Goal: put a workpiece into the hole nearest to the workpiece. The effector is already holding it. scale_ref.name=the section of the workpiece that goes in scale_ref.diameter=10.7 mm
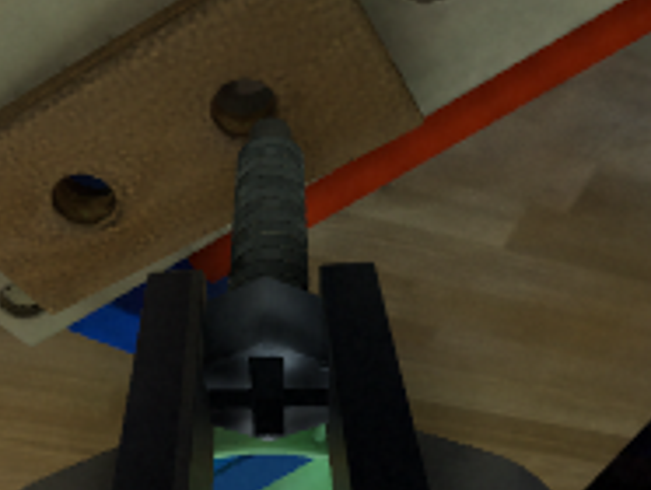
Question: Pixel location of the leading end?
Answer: (270, 133)
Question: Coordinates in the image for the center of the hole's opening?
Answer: (244, 110)
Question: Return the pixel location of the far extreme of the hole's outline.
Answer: (247, 139)
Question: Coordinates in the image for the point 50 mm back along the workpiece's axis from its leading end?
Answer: (267, 389)
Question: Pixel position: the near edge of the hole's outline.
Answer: (241, 80)
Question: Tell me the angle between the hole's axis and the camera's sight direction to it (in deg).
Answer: 30°
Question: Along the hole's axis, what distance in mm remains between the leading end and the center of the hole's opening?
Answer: 7.9 mm
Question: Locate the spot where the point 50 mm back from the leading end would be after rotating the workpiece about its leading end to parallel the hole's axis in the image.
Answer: (295, 363)
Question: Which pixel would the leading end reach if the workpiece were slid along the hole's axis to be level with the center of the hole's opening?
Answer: (268, 110)
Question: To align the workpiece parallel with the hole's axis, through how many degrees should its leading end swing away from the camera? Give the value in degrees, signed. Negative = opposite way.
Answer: 5
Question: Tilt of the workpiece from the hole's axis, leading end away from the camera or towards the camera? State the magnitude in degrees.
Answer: Towards, 5°
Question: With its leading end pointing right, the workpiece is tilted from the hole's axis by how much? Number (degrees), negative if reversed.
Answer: 4
